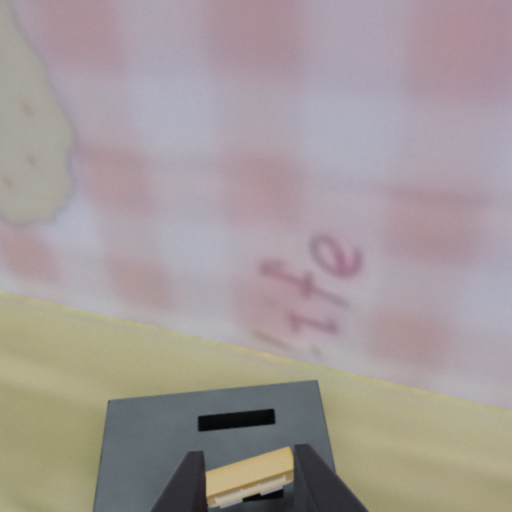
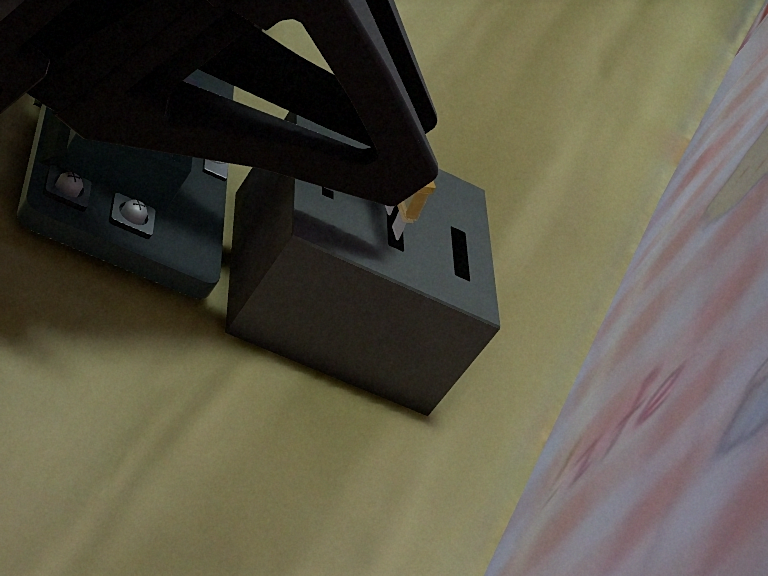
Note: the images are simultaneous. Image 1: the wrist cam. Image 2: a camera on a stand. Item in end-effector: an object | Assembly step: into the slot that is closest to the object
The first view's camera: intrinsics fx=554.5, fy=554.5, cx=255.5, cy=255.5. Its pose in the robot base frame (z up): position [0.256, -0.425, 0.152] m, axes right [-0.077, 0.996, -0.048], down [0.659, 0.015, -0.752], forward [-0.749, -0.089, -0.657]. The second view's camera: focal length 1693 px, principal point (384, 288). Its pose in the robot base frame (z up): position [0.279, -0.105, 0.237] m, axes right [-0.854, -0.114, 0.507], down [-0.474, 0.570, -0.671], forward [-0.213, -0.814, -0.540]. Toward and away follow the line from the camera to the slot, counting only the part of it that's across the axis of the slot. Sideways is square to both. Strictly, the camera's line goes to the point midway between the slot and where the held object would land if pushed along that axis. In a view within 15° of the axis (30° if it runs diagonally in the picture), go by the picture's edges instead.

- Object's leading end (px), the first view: (251, 497)
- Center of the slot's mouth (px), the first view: (241, 492)
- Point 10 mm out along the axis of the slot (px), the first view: (238, 469)
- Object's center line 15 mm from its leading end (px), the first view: (248, 475)
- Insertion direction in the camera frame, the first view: [0.05, 0.75, 0.66]
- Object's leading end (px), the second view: (391, 221)
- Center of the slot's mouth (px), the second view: (395, 223)
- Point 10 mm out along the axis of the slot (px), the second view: (416, 193)
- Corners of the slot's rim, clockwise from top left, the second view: (386, 196), (401, 203), (404, 252), (388, 245)
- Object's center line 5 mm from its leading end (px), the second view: (398, 204)
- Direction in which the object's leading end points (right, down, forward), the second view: [-0.34, 0.73, 0.59]
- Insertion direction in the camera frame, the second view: [-0.51, 0.67, 0.54]
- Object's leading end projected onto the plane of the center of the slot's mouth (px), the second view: (387, 225)
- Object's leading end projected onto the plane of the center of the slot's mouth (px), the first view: (252, 500)

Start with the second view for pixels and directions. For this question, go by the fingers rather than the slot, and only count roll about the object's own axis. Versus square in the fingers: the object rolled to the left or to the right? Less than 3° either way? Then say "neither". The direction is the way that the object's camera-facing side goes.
Right

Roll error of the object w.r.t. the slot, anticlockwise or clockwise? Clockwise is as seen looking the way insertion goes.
Anticlockwise

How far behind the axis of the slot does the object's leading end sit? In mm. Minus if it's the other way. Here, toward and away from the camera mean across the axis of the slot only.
-2.9

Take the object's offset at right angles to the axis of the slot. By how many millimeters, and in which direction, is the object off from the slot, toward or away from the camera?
2.9 mm toward the camera

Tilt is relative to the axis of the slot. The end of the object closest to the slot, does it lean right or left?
It leans right.
